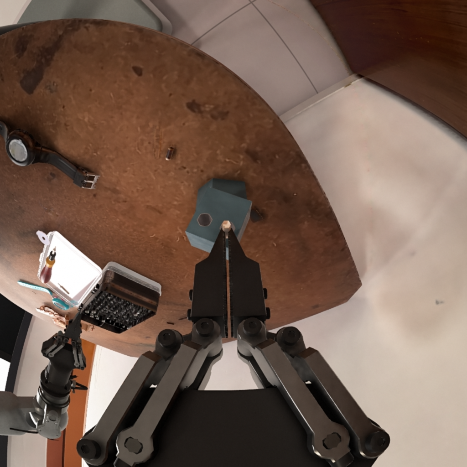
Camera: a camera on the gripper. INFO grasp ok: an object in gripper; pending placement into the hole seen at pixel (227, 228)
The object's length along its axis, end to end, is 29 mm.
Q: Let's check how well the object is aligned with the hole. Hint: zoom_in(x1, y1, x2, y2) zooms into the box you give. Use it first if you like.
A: zoom_in(190, 190, 290, 290)
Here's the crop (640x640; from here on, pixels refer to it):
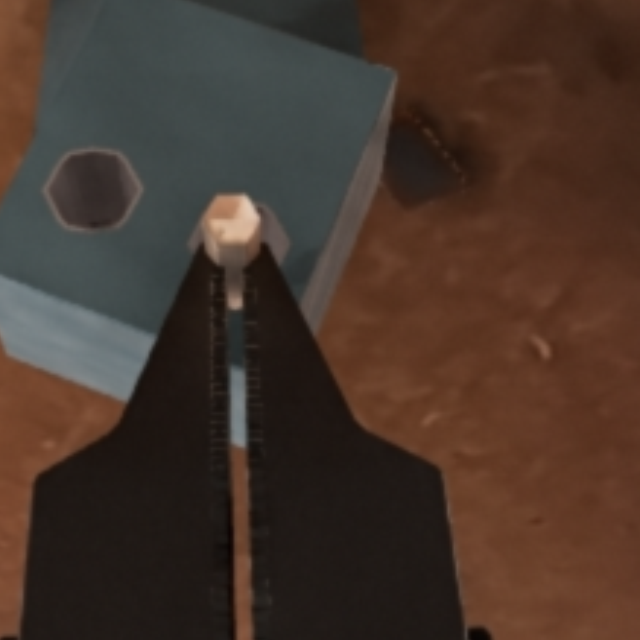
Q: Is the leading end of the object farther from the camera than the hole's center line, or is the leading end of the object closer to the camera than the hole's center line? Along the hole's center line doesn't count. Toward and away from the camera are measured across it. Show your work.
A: Leading end at (235, 297), hole at (239, 243)
Gap along the axis ≈ 4.6 mm
Pushed straight in, it lands at (236, 314)
Its miss has a component of 71.0 px closer to the camera
Scale that way ≈ 9.26 px/mm
Offset = 71.0 / 9.26 = 7.7 mm
So: closer
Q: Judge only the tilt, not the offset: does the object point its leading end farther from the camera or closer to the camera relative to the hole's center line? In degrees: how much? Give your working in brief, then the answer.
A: If it were straight, the object would be seen about 22° from end-on
It's seen about 12° from end-on
Its tail end leans 22 - 12 = 10° closer to the camera, so its leading end points farther from the camera
So: 10° farther
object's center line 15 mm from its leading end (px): (233, 261)
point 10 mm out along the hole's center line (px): (237, 201)
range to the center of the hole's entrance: 15.4 cm
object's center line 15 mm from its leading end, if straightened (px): (233, 234)
